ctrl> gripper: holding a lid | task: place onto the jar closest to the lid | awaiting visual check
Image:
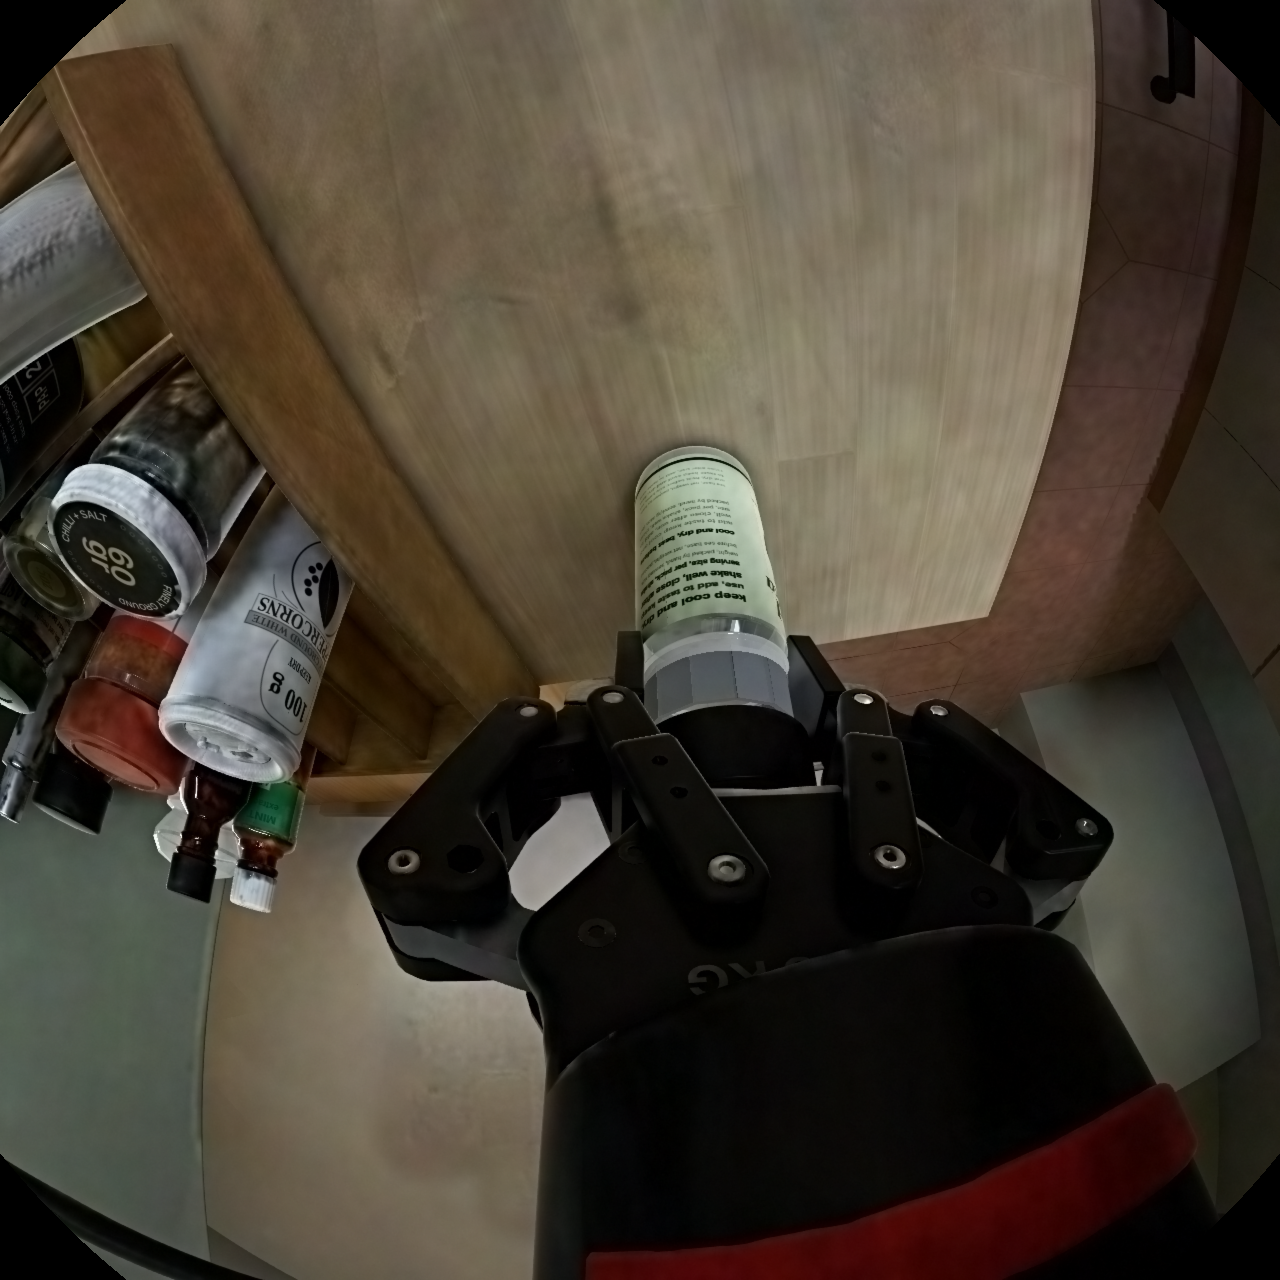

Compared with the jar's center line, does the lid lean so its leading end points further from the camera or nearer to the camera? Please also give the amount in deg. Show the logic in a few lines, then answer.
If it were straight, the lid would be seen about 66° from end-on
It's seen about 62° from end-on
Its tail end leans 66 - 62 = 4° nearer to the camera, so its leading end points further from the camera
Final answer: 4° further

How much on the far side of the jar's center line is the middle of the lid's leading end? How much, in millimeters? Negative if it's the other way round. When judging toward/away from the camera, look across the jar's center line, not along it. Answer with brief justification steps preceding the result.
Leading end at x=721, y=753, jar at x=720, y=735
Gap along the axis ≈ 6.4 mm
Pushed straight on, it lands at x=718, y=732
Its miss has a component of 3.1 px nearer to the camera
Scale that way ≈ 1.56 px/mm
Offset = 3.1 / 1.56 = 2.0 mm
Final answer: -2.0
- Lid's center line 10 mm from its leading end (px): x=724, y=786
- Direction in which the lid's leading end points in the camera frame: [-0.01, -0.76, 0.65]
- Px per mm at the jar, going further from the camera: 1.5
